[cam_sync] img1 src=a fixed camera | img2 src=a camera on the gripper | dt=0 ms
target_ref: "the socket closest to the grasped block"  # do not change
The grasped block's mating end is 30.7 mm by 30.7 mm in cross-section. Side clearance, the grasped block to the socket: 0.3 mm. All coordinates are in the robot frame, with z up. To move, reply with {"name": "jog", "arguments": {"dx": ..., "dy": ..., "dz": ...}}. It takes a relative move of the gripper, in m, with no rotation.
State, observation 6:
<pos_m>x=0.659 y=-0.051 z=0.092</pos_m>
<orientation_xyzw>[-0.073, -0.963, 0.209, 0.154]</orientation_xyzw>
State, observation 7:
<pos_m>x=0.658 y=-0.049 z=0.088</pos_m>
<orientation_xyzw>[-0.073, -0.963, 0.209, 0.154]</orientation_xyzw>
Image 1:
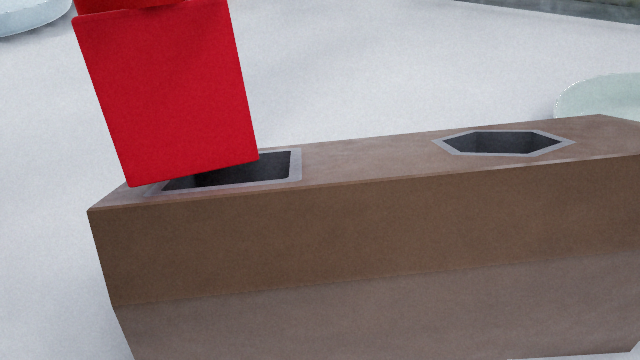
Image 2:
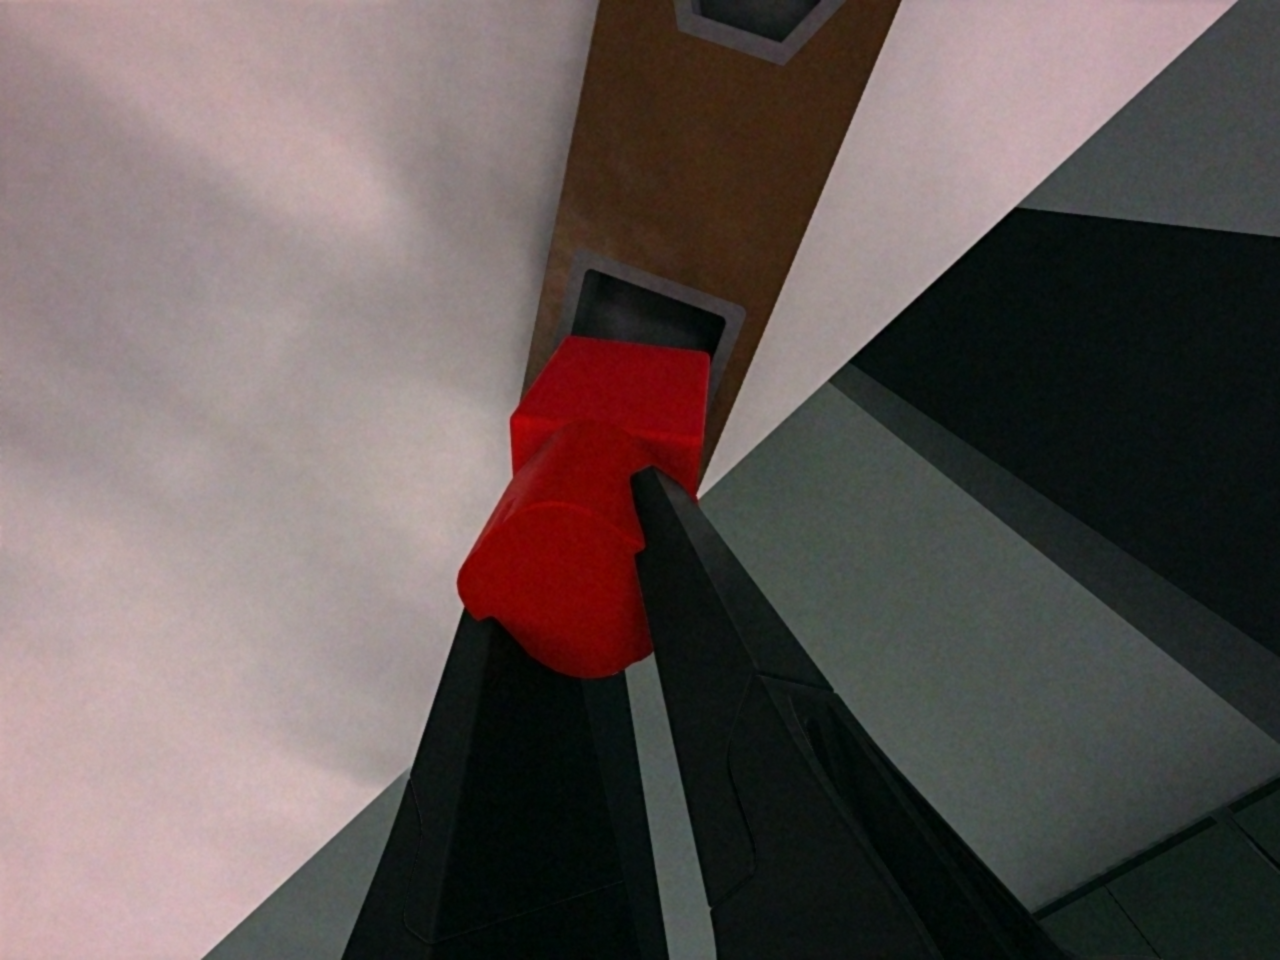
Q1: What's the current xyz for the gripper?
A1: x=0.658 y=-0.049 z=0.088
